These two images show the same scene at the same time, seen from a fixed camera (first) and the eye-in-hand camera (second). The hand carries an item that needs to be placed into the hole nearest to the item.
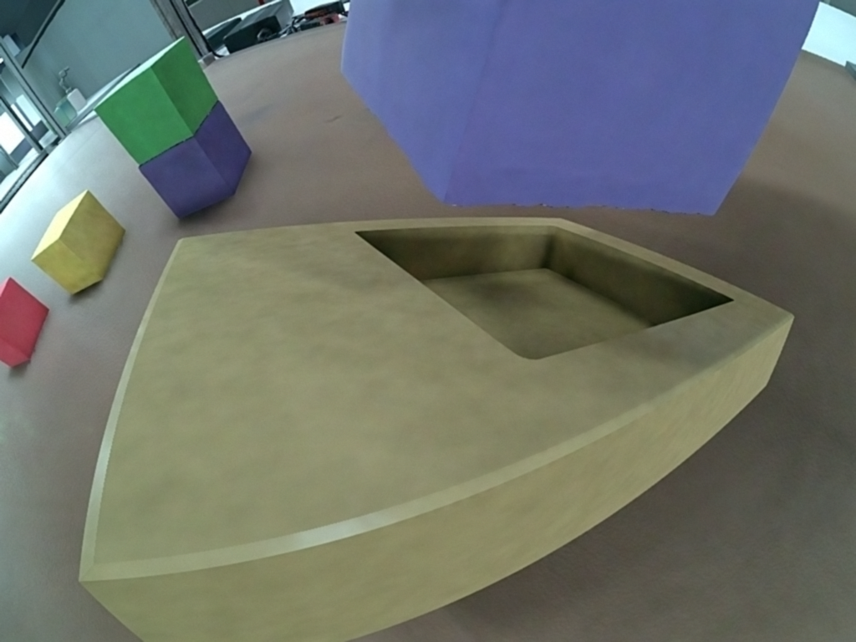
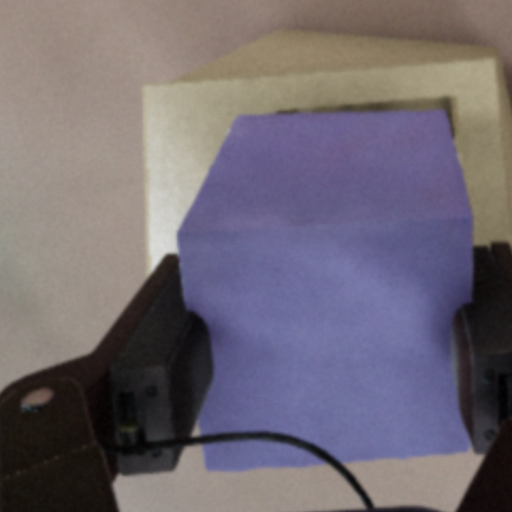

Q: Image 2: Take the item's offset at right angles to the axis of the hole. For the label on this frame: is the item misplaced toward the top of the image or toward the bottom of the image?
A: Top
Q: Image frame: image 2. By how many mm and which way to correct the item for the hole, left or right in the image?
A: 8 mm right
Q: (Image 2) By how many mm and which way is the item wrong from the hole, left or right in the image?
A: 8 mm left
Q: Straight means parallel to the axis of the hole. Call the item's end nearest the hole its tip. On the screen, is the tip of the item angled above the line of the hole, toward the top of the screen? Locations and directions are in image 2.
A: Yes
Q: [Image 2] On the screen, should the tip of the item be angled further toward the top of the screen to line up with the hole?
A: No
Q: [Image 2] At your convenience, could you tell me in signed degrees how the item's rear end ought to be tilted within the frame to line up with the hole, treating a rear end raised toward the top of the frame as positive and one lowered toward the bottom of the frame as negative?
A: +22.9°
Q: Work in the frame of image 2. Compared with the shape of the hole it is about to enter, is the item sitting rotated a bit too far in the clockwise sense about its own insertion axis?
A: Yes
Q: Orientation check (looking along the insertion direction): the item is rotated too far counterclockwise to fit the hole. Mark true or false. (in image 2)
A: False
